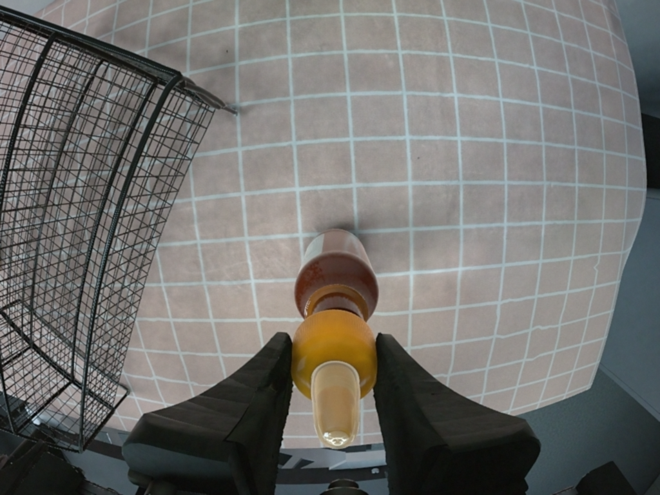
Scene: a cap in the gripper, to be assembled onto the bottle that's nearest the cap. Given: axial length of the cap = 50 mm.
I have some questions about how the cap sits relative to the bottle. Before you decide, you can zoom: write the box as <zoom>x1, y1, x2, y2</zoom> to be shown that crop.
<zoom>260, 250, 490, 480</zoom>
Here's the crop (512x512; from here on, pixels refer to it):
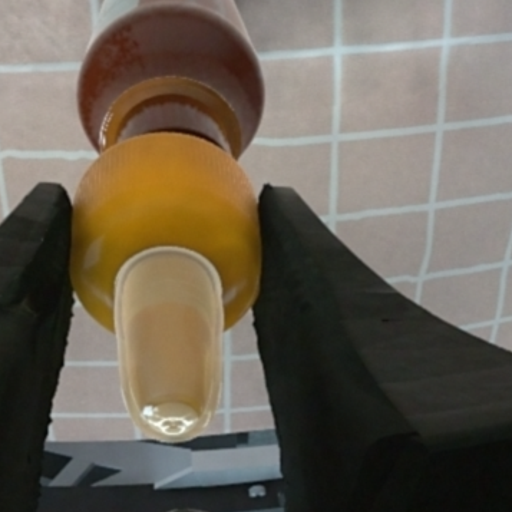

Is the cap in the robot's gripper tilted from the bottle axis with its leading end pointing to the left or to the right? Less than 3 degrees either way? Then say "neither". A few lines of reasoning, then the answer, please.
Leading end at [164, 214]
30 mm back along its center line: [164, 321]
If it were straight, that would be at [165, 323]
The difference has a component of 0.8 px to the left
At about 7.31 px/mm, that's 0.8 / 7.31 = 0.1 mm
Its back end leans asin(0.1 / 30) = 0° that way
=> neither

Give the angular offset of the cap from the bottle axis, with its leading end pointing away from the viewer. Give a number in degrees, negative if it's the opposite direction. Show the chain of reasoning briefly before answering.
If it were straight, the cap would be seen about 31° from end-on
It's seen about 30° from end-on
Its back end leans 31 - 30 = 1° toward the viewer, so its leading end points away from the viewer
=> 1

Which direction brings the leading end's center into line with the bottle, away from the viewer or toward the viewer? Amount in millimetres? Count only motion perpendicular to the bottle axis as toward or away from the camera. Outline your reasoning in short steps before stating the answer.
Leading end at [164, 214], bottle at [173, 183]
Gap along the axis ≈ 16.7 mm
Pushed straight on, it lands at [164, 171]
Its miss has a component of 12.3 px toward the viewer
Scale that way ≈ 4.45 px/mm
Offset = 12.3 / 4.45 = 2.8 mm
=> away, 2.8 mm

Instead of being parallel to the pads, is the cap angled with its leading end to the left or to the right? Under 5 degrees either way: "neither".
neither

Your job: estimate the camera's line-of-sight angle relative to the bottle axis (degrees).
28 degrees

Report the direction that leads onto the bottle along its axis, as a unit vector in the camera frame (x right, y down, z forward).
[0.01, -0.22, 0.98]

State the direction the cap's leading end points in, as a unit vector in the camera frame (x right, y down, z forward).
[0.01, -0.21, 0.98]
